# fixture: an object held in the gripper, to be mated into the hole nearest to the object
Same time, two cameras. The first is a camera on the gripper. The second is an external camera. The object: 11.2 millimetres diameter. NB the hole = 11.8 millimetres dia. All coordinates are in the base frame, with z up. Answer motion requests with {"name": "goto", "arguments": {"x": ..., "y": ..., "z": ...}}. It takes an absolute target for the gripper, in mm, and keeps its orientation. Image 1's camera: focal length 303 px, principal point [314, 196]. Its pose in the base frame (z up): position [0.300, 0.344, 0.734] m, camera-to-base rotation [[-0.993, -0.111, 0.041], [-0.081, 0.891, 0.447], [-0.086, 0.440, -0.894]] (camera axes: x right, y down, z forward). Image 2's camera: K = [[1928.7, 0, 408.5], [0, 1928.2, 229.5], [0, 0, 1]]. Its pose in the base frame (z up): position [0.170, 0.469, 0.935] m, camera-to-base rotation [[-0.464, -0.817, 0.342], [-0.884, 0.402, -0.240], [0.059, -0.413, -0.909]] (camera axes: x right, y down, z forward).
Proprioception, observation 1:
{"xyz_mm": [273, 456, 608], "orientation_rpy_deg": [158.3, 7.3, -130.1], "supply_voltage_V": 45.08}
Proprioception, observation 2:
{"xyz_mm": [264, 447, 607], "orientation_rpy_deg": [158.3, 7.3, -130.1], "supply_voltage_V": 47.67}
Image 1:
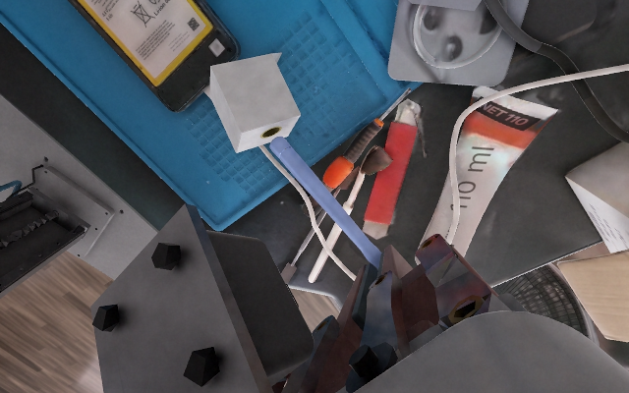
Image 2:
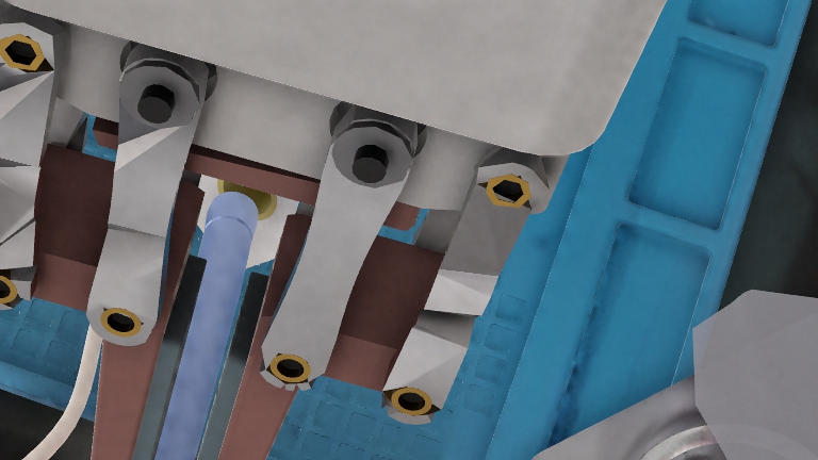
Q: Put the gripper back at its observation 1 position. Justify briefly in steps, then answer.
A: Now at [264, 447, 607]
Move by [9, 9, 1]
x: 264 + 9 = 273
y: 447 + 9 = 456
z: 607 + 1 = 608
So: {"name": "goto", "arguments": {"x": 273, "y": 456, "z": 608}}
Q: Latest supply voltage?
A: 47.67 V
